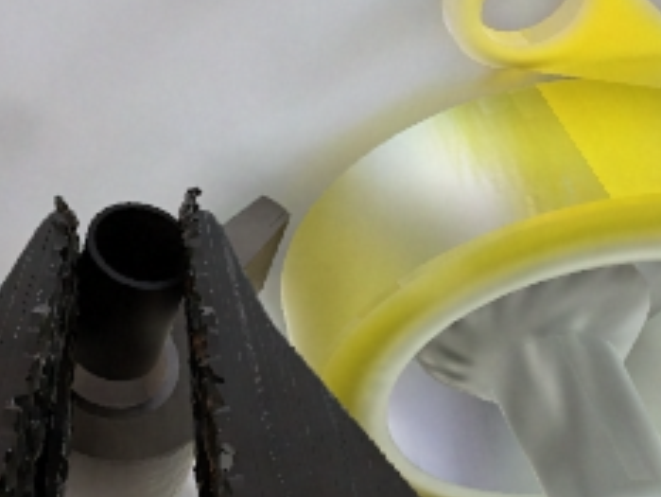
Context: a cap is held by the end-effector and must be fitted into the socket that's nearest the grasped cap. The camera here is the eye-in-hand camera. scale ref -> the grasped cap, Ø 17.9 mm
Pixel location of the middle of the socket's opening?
[112, 355]

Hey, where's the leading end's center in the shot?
[112, 339]

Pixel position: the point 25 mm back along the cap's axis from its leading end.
[141, 243]

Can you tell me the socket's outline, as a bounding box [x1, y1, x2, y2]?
[56, 308, 167, 407]

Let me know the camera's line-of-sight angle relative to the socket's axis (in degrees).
36°

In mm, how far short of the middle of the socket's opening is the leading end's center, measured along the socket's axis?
1.8 mm

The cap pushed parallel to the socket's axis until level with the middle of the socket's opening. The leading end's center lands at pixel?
[110, 345]

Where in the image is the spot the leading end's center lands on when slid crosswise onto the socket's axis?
[113, 349]

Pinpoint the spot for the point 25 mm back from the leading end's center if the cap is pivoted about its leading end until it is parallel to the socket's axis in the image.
[136, 242]

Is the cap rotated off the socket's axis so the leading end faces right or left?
Left

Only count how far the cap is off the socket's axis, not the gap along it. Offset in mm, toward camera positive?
-1.9 mm

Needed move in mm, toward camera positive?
1.9 mm
